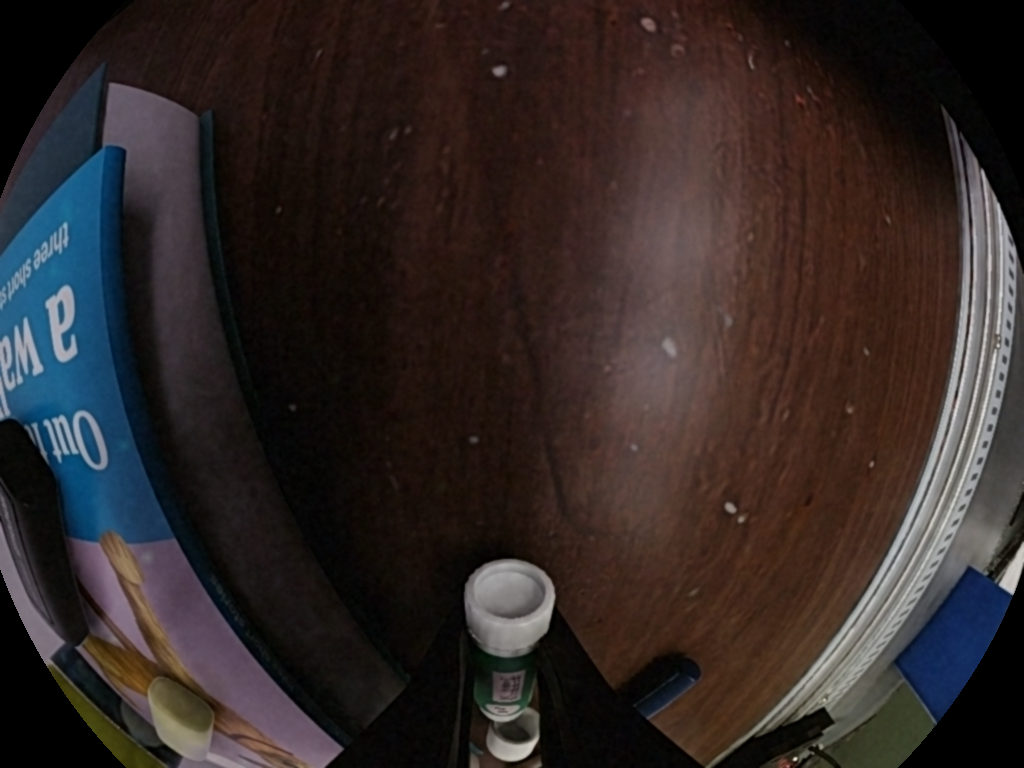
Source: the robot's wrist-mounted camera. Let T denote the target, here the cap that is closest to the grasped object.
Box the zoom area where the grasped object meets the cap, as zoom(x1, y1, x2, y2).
zoom(430, 538, 660, 768)
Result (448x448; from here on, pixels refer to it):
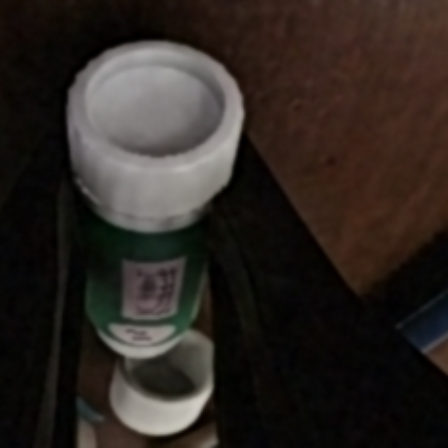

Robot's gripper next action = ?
Tilt the grasped object's tail end 2.7 degrees to the right and 9.6 degrees further from the camera, pivoting on its leading end. Move the grasped object 7 mm to the right and 1 mm nearer to the camera. Then guide it straight in.

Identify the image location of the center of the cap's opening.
[169, 361]

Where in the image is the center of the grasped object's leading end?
[140, 323]

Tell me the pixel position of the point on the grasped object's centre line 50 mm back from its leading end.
[148, 207]

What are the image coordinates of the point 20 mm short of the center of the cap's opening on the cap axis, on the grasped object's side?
[185, 317]

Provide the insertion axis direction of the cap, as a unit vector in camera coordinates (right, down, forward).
[-0.13, 0.97, 0.23]

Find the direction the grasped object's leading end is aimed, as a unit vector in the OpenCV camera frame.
[-0.04, 0.93, 0.37]

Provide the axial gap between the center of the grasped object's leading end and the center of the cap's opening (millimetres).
11 mm

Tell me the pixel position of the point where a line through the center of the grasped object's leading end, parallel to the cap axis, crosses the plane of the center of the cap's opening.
[134, 346]
